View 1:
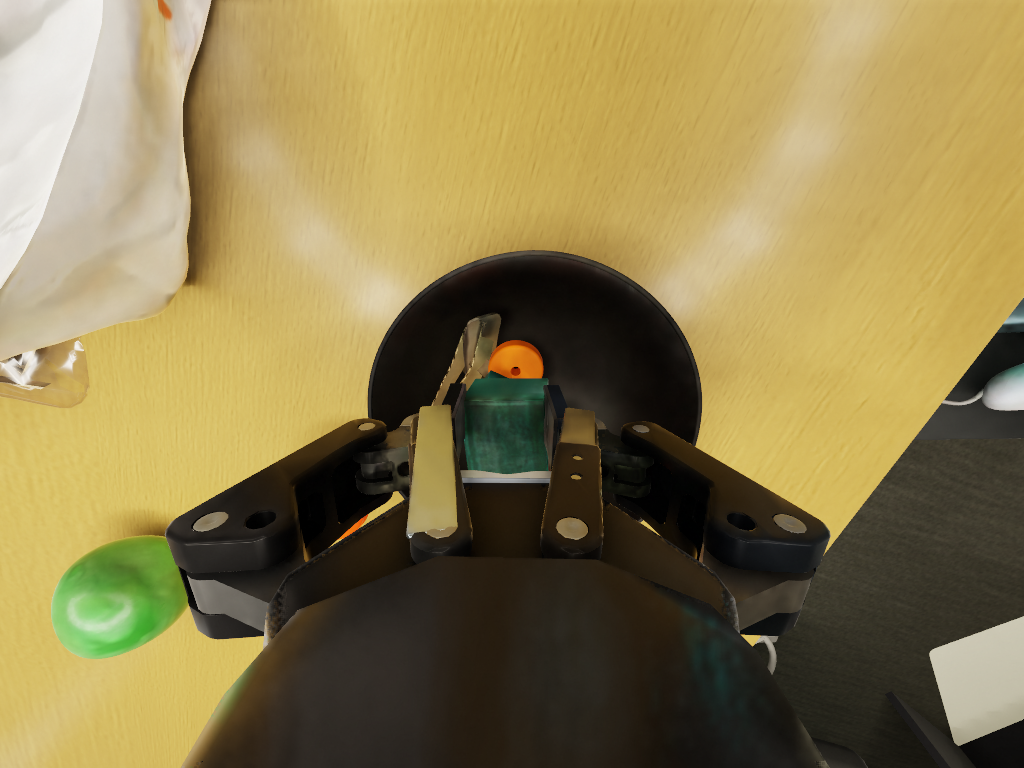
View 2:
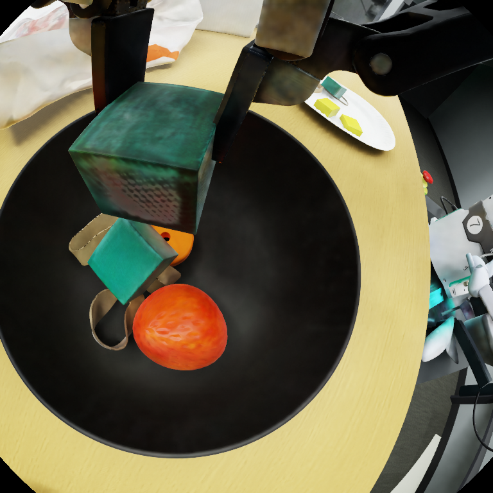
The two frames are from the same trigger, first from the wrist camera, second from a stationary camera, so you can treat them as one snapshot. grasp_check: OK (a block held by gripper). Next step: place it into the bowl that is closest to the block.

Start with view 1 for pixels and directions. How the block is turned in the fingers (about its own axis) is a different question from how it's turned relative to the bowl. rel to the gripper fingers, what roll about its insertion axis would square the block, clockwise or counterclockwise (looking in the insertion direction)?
clockwise
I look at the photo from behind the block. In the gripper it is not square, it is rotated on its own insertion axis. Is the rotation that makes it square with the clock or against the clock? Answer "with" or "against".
with
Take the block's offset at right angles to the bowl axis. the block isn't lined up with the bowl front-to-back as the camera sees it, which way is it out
forward, toward the camera
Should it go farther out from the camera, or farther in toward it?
Farther out from the camera, 9 mm.
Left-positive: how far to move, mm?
-9 mm
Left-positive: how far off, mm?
9 mm
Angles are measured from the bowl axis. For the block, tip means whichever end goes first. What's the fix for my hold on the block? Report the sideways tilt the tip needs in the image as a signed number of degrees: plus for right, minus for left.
-3°
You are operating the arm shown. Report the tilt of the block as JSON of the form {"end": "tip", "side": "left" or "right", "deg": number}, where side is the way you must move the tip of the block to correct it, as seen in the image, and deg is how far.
{"end": "tip", "side": "left", "deg": 3}
